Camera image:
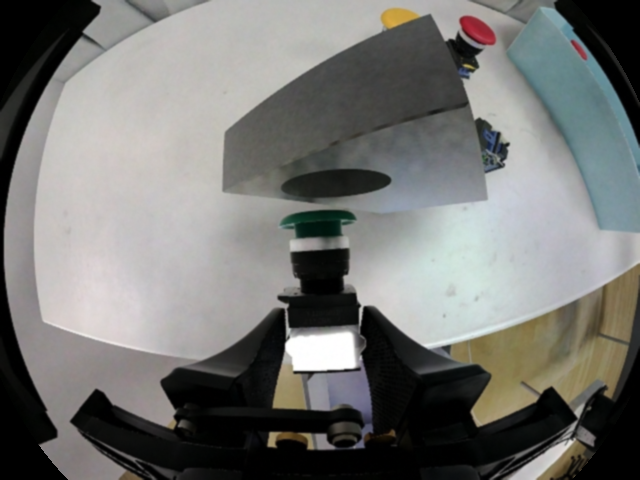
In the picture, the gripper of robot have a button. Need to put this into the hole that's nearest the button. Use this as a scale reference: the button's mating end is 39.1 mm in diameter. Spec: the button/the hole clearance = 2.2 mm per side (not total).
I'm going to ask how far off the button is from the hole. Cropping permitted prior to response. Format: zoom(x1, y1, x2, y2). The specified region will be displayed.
zoom(190, 130, 500, 440)
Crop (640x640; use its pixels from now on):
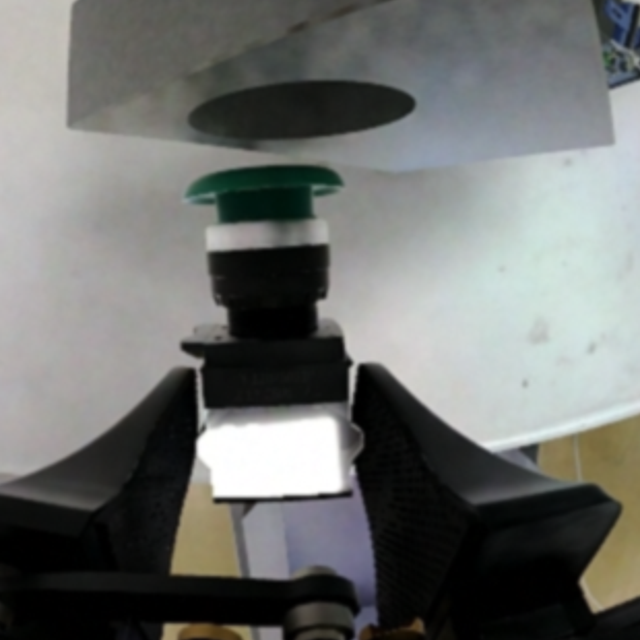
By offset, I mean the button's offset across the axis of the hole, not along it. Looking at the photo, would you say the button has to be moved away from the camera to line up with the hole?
No
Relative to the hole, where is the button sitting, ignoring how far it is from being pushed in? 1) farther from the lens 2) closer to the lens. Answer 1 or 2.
1
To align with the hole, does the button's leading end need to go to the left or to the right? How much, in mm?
right, 8.8 mm
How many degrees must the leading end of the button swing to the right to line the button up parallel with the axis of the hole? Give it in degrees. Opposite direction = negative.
-0.3
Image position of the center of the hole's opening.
(302, 116)
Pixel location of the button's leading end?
(264, 172)
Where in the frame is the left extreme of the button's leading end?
(192, 177)
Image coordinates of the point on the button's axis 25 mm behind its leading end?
(270, 276)
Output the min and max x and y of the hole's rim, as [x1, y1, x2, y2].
[188, 80, 415, 139]
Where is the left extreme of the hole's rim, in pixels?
(189, 124)
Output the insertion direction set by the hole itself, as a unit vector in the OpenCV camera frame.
[-0.06, -1.00, 0.03]
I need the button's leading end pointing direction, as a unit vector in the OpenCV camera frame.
[-0.06, -1.00, 0.03]
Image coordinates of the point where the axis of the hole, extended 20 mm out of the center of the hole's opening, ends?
(309, 220)
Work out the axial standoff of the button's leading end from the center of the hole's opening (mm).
6.9 mm
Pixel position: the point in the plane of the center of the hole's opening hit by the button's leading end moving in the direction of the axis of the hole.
(262, 144)
